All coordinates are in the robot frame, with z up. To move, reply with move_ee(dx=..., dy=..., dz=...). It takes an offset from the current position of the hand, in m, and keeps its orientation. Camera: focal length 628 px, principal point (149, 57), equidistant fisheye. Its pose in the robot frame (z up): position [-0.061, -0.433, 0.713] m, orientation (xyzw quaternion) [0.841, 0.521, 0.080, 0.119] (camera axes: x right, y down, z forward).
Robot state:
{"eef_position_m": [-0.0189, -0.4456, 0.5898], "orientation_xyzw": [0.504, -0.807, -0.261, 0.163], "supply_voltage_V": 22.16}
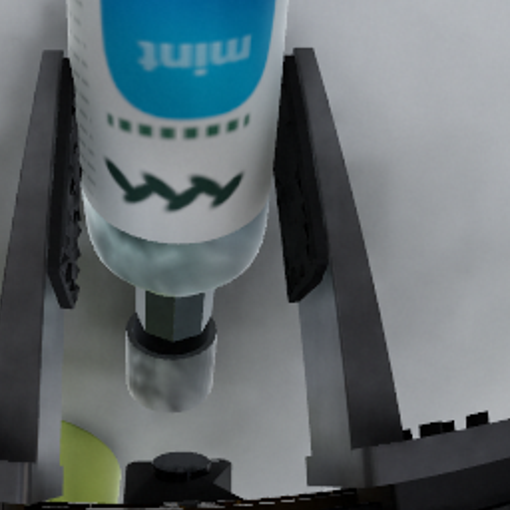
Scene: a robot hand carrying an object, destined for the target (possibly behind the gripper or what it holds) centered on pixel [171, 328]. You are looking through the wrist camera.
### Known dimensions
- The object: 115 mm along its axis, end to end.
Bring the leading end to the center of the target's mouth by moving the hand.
move_ee(dx=0.0065, dy=-0.0037, dz=-0.0020)
